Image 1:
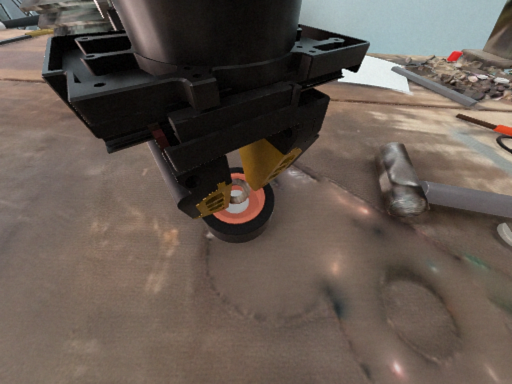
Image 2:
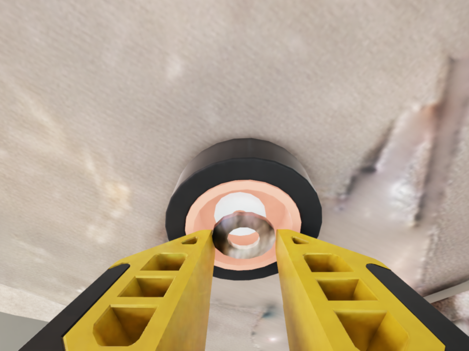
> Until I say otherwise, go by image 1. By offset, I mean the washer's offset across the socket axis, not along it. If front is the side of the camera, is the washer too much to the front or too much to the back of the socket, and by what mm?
Too much to the back, 1.9 mm.
